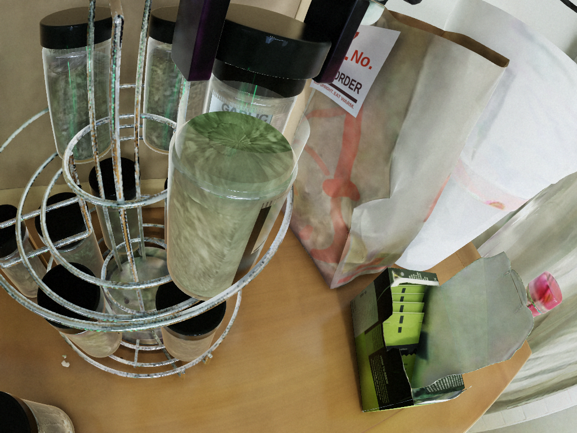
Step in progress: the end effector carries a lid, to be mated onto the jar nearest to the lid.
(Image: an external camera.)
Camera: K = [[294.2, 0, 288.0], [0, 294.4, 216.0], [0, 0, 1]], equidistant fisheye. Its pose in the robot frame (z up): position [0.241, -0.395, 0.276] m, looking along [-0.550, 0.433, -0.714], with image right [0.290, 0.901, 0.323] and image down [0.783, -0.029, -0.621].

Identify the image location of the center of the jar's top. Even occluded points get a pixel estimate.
[238, 142]

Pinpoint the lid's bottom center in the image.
[258, 51]

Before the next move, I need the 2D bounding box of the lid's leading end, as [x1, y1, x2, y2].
[195, 30, 319, 80]

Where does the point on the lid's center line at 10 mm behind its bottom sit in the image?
[267, 25]

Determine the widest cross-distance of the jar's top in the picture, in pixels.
115 px

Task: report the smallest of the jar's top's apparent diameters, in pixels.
68 px

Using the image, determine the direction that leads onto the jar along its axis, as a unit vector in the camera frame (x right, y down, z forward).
[-0.32, 0.62, 0.71]

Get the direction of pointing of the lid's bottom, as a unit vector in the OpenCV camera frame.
[-0.33, 0.63, 0.70]

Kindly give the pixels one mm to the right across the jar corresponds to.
3.1

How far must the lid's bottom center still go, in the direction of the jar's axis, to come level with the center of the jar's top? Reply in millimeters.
22.3 mm

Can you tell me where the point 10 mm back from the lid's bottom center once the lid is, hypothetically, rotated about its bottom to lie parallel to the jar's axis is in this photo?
[267, 25]

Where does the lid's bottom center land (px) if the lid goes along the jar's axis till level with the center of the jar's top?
[243, 103]

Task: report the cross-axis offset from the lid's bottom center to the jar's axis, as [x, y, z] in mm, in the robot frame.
[25.6, -6.5, 0.0]

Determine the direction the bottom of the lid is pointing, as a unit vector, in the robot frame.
[0.02, -0.01, -1.00]

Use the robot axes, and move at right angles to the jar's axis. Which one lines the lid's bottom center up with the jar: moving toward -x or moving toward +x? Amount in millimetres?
+x, 25.6 mm

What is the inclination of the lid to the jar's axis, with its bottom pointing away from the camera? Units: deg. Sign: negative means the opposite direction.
-1

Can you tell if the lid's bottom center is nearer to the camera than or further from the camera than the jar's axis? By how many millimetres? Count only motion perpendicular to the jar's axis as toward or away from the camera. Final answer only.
further, 26.3 mm

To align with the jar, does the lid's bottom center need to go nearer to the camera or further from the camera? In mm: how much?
nearer, 26.3 mm

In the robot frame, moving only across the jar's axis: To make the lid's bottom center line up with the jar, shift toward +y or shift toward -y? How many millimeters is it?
-y, 6.5 mm

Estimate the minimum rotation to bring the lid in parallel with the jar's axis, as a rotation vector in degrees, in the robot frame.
[1, 1, 0]

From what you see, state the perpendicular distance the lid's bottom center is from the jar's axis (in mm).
26.4 mm

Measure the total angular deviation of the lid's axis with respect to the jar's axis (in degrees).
1°
